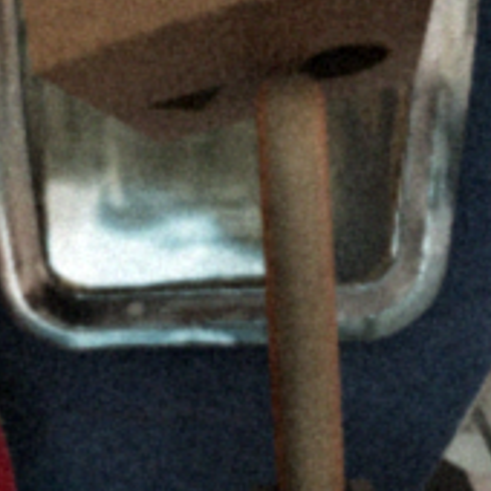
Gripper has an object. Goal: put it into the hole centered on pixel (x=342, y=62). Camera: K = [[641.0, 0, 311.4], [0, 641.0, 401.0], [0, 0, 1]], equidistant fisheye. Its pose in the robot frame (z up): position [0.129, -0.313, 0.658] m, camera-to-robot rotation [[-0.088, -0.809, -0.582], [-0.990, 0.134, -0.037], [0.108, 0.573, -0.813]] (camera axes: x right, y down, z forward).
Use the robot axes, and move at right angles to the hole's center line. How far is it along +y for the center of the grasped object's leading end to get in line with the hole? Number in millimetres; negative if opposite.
-13

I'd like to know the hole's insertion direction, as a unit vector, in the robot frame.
[0.90, 0.09, -0.43]

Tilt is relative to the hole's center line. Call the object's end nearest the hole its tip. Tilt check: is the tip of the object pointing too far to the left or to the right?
right

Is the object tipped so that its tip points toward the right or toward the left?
Its tip points toward the right.

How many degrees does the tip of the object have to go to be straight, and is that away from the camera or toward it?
2.2°, toward the camera

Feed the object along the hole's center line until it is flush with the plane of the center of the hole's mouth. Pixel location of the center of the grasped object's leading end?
(287, 71)

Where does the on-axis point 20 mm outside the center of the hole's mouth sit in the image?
(361, 141)

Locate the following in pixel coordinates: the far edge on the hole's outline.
(343, 75)

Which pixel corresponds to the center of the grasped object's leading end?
(289, 77)

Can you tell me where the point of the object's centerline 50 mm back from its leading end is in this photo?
(300, 291)

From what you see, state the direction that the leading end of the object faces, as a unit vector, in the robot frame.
[0.89, -0.07, -0.44]

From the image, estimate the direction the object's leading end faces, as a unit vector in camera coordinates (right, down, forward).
[-0.05, -0.99, -0.16]

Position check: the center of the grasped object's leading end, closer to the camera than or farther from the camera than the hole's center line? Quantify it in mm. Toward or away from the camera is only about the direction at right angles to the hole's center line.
closer, 2 mm
